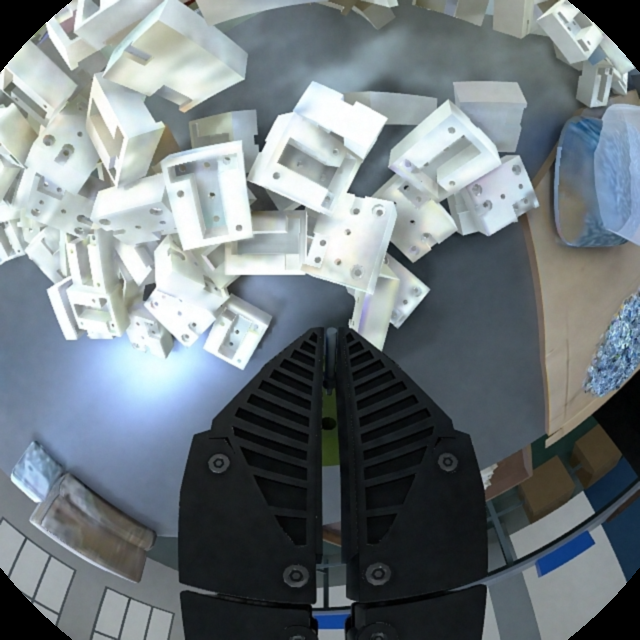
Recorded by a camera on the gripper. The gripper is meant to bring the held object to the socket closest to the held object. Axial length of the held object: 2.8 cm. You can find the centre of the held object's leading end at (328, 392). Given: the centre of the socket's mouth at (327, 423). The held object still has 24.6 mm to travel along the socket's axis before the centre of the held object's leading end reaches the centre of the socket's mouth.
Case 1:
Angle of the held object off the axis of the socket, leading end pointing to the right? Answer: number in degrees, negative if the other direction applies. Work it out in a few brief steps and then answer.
Leading end at (328, 392)
20 mm back along its center line: (331, 351)
If it were straight, that would be at (331, 347)
The difference has a component of 0.4 px to the right
At about 3.05 px/mm, that's 0.4 / 3.05 = 0.1 mm
Its tail end leans asin(0.1 / 20) = 0° that way
So: 0
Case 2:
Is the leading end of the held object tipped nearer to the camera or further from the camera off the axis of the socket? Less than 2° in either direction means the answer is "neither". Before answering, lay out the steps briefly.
Leading end at (328, 392)
20 mm back along its center line: (331, 351)
If it were straight, that would be at (331, 347)
The difference has a component of 3.4 px nearer to the camera
At about 1.63 px/mm, that's 3.4 / 1.63 = 2.1 mm
Its tail end leans asin(2.1 / 20) = 6° that way, so its leading end points further from the camera
So: Further
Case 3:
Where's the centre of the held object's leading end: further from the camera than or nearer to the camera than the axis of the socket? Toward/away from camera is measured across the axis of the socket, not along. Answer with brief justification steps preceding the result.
Leading end at (328, 392), socket at (327, 423)
Gap along the axis ≈ 24.6 mm
Pushed straight in, it lands at (326, 435)
Its miss has a component of 11.7 px nearer to the camera
Scale that way ≈ 1.69 px/mm
Offset = 11.7 / 1.69 = 6.9 mm
So: Nearer
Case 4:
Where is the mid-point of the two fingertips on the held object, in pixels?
(330, 360)
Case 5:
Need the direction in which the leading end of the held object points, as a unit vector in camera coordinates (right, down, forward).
[-0.02, 0.84, 0.54]
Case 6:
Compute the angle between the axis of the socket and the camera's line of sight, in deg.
42
